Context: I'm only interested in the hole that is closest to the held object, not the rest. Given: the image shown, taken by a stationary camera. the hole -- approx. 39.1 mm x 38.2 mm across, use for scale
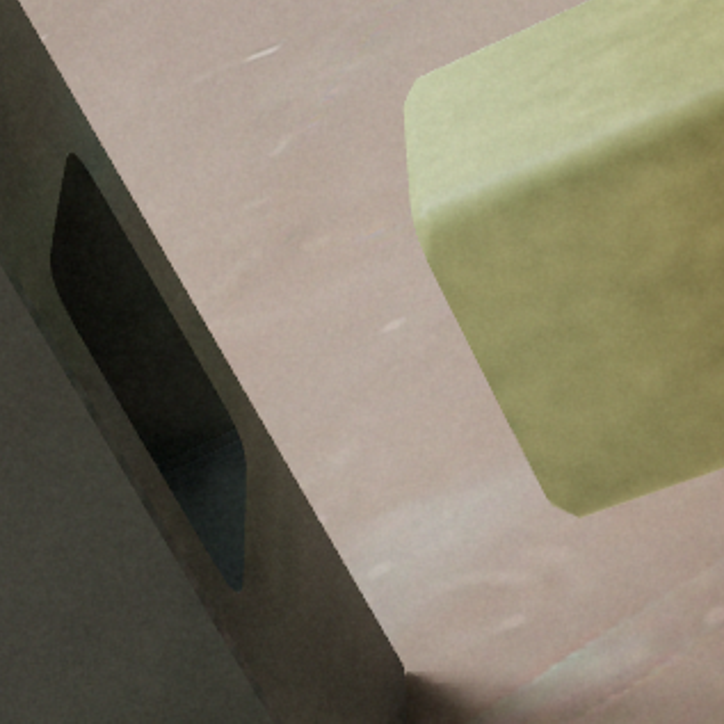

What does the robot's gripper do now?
Swing the held object's tail end 3° up in the image, pivoting on its leading end. Roll it 4° clockwise, as seen from its tail end. Move the held object 8 mm up in the image and 12 mm toward the camera. Then slide it straight in.
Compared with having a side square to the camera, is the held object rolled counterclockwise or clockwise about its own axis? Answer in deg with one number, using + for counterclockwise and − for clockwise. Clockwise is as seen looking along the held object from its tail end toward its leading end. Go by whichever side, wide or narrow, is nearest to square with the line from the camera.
26
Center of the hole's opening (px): x=153, y=366
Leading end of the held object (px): x=474, y=302
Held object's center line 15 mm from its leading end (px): x=614, y=246
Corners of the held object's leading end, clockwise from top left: x=393, y=80, x=535, y=364, x=558, y=537, x=404, y=233
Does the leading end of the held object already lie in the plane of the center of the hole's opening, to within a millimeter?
No
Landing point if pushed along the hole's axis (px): x=210, y=426
